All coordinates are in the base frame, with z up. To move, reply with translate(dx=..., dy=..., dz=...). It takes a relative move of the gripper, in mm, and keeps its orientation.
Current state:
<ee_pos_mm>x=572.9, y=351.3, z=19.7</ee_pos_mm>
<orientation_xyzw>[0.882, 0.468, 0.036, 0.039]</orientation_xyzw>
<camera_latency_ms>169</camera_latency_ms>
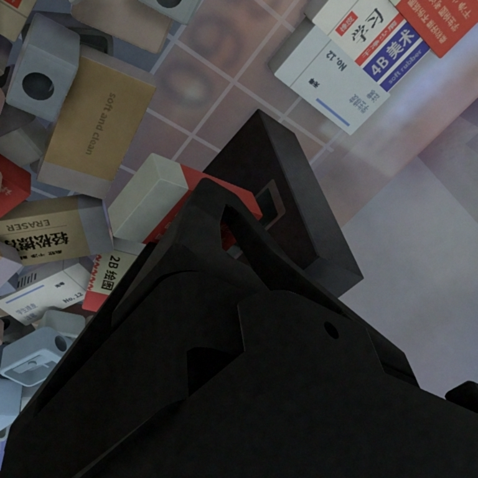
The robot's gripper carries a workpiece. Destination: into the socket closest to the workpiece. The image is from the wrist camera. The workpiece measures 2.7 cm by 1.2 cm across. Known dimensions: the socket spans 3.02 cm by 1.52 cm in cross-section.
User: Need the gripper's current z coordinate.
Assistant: 19.7 mm
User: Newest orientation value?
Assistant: [0.882, 0.468, 0.036, 0.039]
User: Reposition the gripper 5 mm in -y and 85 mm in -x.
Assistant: translate(dx=-85.0, dy=-5.0, dz=0.0)
